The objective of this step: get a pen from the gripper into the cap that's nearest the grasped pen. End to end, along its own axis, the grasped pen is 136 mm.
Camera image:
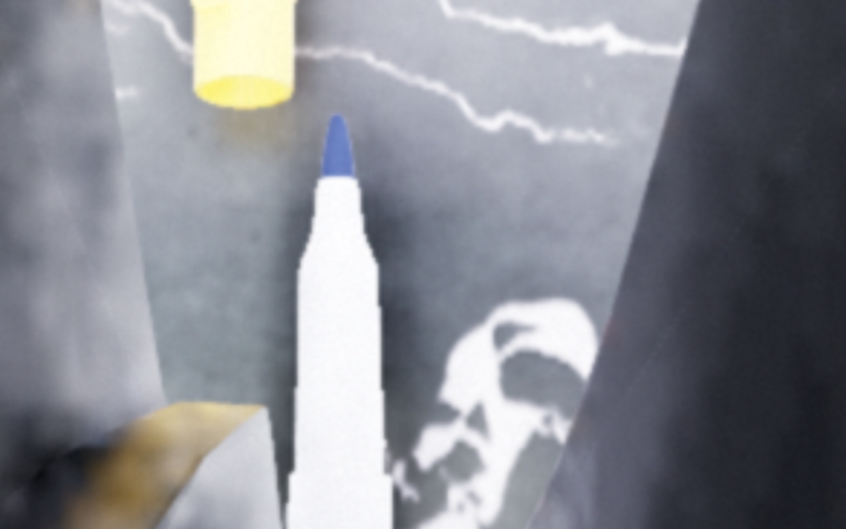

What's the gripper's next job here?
Shift the pen 10.2 mm to the left and 2.3 mm away from the viewer. Then guide it straight in.

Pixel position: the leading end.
(337, 113)

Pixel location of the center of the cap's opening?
(243, 92)

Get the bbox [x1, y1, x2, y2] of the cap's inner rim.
[201, 77, 285, 106]

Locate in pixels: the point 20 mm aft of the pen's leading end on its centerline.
(338, 300)

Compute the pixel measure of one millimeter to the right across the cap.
9.1

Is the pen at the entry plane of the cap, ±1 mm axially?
no

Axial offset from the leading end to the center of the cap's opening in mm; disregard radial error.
3.2 mm

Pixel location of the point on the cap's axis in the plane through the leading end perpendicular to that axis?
(242, 120)

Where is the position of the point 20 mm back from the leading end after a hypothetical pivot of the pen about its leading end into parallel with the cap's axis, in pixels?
(338, 301)

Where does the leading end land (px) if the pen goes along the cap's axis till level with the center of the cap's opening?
(337, 85)
